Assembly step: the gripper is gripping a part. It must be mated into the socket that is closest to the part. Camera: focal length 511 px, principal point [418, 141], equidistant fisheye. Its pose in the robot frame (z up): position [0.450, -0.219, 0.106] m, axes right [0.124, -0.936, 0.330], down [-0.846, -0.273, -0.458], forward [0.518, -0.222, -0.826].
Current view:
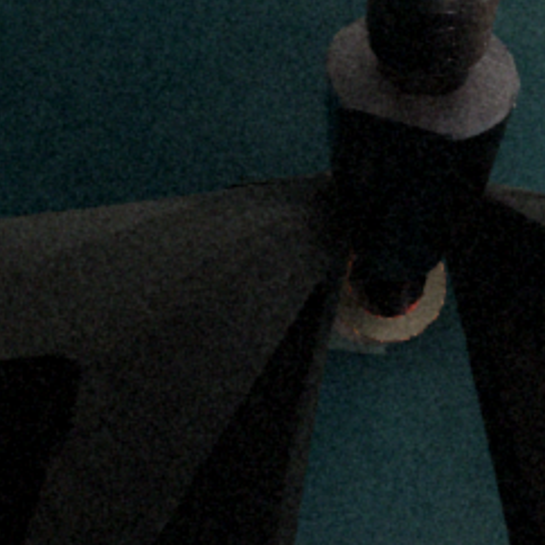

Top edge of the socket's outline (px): [387, 242]
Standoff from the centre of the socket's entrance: 4.5 mm
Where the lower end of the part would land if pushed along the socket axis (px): [386, 289]
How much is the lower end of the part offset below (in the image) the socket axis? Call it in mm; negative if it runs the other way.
2.2
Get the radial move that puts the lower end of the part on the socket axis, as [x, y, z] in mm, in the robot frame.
[2.1, 0.3, 0.0]
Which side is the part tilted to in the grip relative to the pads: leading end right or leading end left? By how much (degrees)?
Left, 1°
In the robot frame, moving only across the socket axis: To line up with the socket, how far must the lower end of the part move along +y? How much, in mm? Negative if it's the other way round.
0.3
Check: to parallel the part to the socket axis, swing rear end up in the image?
No
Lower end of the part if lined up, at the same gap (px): [393, 274]
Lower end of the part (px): [393, 285]
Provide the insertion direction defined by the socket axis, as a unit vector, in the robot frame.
[0.00, 0.00, -1.00]
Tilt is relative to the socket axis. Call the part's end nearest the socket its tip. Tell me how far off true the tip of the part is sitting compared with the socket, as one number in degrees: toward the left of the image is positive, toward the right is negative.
-13°
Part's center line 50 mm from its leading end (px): [419, 98]
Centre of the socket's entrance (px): [386, 279]
